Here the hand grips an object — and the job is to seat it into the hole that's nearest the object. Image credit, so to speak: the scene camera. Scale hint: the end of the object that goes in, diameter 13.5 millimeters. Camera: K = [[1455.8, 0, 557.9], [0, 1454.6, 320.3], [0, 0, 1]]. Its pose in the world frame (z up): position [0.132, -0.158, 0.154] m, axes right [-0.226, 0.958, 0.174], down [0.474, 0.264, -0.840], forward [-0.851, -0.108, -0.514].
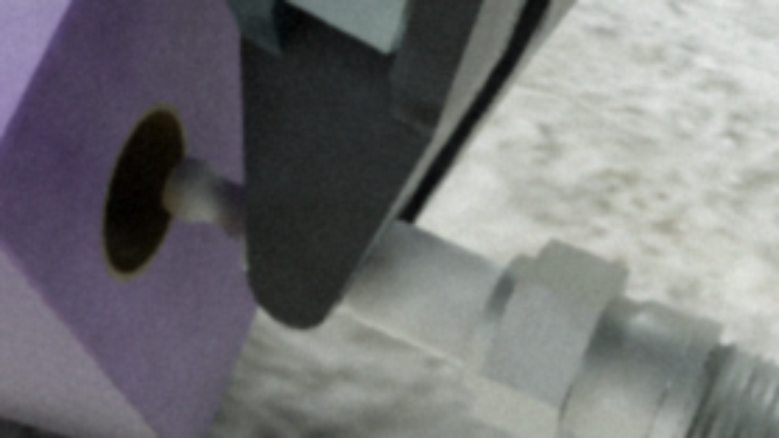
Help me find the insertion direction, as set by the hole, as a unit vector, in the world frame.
[0.00, -1.00, 0.00]

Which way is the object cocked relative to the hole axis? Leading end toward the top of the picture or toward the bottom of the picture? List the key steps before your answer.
Leading end at (178, 183)
50 mm back along its center line: (650, 386)
If it were straight, that would be at (675, 319)
The difference has a component of 71.2 px toward the bottom of the picture
At about 10.74 px/mm, that's 71.2 / 10.74 = 6.6 mm
Its back end leans asin(6.6 / 50) = 8° that way, so its leading end points toward the top of the picture
Answer: up

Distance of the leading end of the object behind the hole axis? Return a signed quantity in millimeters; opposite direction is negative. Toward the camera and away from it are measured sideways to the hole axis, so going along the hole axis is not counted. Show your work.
Leading end at (178, 183), hole at (145, 192)
Gap along the axis ≈ 1.4 mm
Pushed straight in, it lands at (164, 179)
Its miss has a component of 15.1 px away from the viewer
Scale that way ≈ 4.13 px/mm
Offset = 15.1 / 4.13 = 3.7 mm
Answer: 3.7

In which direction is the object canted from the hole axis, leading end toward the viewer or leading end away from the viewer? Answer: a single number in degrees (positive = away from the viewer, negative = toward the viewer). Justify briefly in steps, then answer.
If it were straight, the object would be seen about 68° from end-on
It's seen about 66° from end-on
Its back end leans 68 - 66 = 2° toward the viewer, so its leading end points away from the viewer
Answer: 2

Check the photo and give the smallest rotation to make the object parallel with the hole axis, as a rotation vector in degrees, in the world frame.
[6, 0, 6]

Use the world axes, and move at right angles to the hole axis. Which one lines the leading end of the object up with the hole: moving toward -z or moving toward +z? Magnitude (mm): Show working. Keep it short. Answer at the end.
Move toward the bottom of the picture ≈ 1.6 mm, along [0.50, 0.00, -0.86]
Move away from the viewer ≈ -3.7 mm, along [-0.86, 0.00, -0.50]
z: 1.6 × -0.86 + -3.7 × -0.5 = 0.5 mm
Answer: +z, 0.5 mm
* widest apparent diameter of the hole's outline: 170 px
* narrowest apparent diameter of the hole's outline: 69 px
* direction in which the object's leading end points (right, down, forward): [-0.91, -0.39, 0.14]
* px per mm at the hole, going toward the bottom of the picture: 10.5
